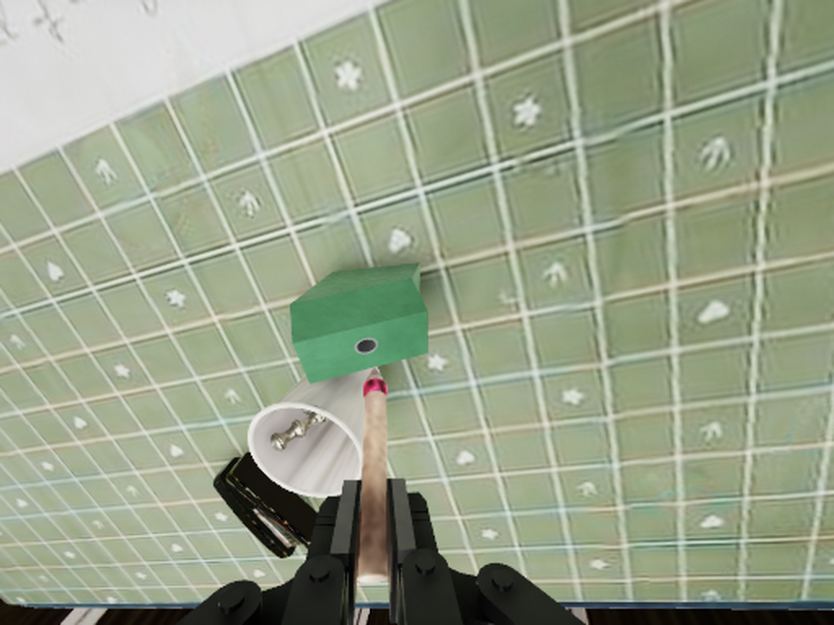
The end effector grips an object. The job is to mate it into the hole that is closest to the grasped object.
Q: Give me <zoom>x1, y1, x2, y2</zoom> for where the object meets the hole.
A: <zoom>280, 260, 450, 430</zoom>
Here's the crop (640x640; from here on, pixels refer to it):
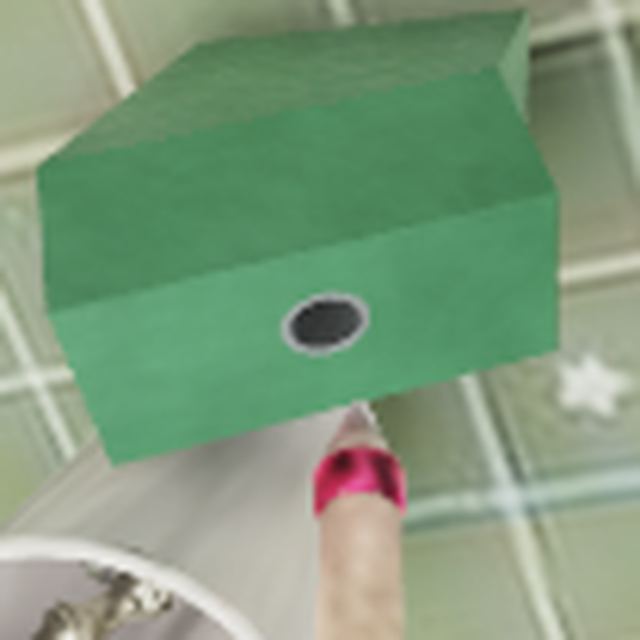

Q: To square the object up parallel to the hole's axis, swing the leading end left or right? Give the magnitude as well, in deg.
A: Left, 12 degrees

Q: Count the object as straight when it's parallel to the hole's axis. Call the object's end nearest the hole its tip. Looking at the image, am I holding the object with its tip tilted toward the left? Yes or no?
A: No

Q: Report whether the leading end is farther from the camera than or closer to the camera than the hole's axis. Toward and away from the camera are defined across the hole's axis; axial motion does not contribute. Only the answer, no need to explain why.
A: Farther

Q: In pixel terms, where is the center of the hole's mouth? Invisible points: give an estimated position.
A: (325, 324)

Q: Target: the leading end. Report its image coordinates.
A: (355, 403)

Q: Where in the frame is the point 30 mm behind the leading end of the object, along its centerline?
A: (354, 591)

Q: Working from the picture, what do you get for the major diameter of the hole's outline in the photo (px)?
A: 73 px

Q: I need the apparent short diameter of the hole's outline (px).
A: 47 px

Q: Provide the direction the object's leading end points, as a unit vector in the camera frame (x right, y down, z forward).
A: [-0.09, -0.66, 0.74]

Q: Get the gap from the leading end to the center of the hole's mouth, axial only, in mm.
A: 11.4 mm

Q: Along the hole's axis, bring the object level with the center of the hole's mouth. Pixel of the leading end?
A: (338, 343)

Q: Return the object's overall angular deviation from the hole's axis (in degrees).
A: 12 degrees
